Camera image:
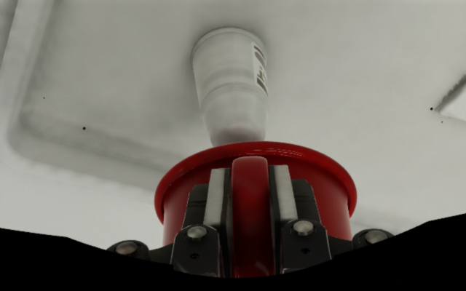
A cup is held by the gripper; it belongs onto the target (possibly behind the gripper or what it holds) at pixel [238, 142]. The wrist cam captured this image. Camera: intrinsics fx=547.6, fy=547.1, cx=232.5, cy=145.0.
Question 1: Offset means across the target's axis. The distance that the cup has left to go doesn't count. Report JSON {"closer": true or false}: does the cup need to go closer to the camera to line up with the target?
{"closer": true}
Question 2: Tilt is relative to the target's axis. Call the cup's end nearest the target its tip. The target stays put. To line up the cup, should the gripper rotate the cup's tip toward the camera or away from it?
Rotate the tip 6° away from the camera.
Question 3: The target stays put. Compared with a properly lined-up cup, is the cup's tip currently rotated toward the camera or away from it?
The tip is rotated 6° toward the camera.
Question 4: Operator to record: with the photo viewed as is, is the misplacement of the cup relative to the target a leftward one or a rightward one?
Rightward
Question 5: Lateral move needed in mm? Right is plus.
-4.6 mm
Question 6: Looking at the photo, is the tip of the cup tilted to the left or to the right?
To the right.
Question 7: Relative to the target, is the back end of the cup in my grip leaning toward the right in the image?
No
